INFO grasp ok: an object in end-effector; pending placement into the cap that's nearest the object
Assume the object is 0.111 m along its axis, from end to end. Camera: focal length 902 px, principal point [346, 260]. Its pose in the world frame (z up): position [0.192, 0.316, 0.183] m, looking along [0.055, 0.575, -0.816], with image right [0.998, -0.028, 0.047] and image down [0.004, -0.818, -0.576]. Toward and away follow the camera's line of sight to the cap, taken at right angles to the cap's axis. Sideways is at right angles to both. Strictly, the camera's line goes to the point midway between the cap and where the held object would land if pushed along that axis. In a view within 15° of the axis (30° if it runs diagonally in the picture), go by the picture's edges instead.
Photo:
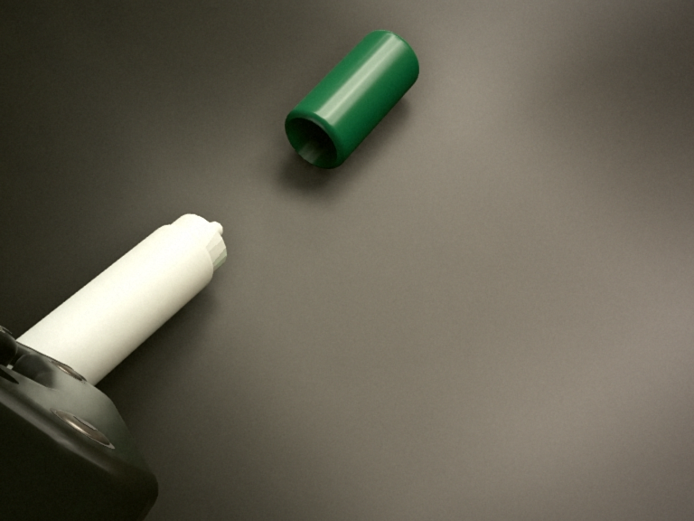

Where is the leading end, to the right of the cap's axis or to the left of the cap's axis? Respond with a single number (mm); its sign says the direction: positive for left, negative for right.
2.4

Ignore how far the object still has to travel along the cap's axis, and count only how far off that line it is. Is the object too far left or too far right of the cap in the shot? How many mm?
Left, 2.4 mm

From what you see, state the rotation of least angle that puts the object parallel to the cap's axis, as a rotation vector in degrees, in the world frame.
[10, -7, 0]

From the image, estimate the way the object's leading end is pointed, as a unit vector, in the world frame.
[0.56, 0.81, -0.20]

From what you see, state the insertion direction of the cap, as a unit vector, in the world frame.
[0.58, 0.82, 0.01]

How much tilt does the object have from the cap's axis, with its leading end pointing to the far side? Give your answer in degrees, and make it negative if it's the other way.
11

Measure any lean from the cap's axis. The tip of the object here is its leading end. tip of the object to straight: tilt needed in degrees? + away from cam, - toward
-11°

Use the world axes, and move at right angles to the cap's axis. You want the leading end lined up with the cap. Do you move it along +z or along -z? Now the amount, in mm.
0.6 mm -z
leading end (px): [219, 226]
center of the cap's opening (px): [311, 142]
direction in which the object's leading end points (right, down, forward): [0.53, -0.54, 0.65]
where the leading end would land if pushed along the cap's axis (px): [304, 137]
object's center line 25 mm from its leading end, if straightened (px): [150, 298]
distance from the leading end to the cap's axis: 2.4 mm
